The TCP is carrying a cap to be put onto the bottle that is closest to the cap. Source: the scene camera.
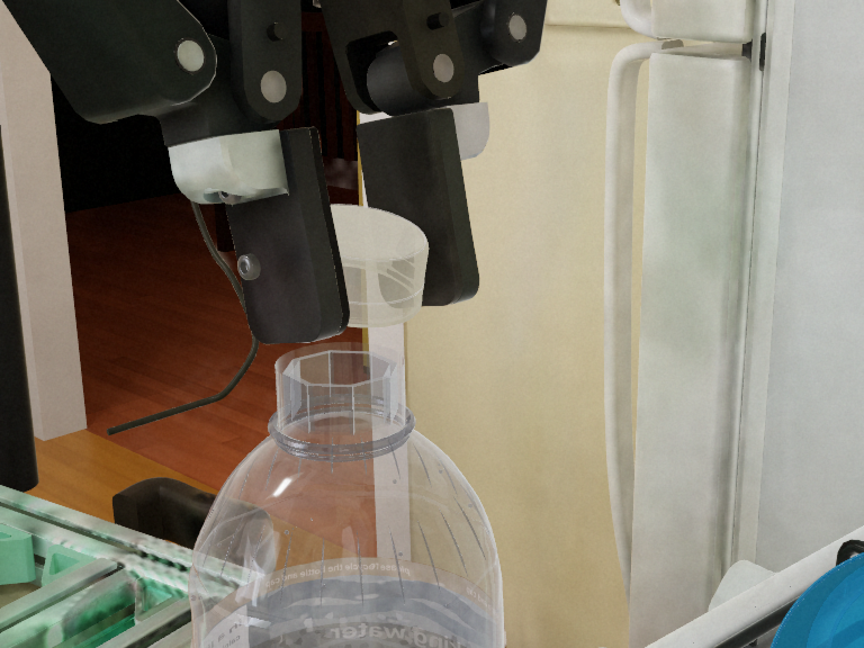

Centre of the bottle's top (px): [340, 368]
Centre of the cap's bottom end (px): [350, 294]
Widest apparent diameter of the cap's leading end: 144 px
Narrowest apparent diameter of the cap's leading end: 62 px
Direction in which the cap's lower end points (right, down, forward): [-0.16, 0.88, 0.44]

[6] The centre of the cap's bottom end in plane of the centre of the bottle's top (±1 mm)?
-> No
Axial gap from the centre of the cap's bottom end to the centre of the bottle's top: 13.2 mm
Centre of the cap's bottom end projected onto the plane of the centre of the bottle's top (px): [352, 359]

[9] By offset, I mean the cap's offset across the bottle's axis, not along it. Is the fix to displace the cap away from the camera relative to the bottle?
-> No

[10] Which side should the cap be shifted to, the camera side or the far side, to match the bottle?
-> The camera side, 5.0 mm.

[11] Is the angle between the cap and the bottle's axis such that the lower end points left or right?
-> Left

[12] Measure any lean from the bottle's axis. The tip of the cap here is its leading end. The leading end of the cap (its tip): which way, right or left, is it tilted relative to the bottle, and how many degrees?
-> Left, 9°

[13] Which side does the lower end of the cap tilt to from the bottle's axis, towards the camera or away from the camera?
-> Away

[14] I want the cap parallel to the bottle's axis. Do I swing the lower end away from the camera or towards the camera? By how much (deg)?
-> Towards, 10°
